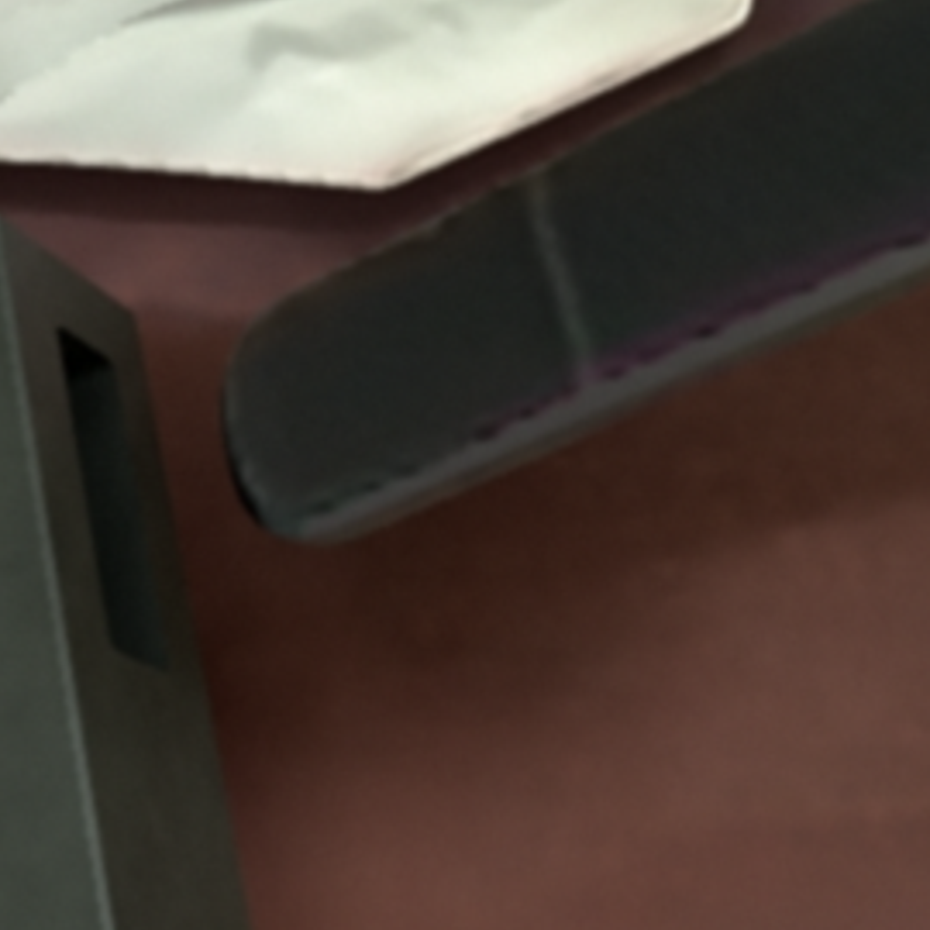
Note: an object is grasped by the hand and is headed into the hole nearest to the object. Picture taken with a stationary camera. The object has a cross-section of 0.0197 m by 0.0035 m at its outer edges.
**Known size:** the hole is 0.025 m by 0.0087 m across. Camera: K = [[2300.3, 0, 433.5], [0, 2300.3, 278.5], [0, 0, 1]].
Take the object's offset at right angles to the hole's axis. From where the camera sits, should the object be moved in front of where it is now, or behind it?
in front
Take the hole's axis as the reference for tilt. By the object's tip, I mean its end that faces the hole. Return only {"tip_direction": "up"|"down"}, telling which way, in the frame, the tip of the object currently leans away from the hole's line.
{"tip_direction": "down"}
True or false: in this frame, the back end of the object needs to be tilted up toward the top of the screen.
False
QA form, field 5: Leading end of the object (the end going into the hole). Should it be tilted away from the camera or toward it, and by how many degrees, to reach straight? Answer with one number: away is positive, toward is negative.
-15°
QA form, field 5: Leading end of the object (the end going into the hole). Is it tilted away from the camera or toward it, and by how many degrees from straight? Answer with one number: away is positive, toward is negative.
15°
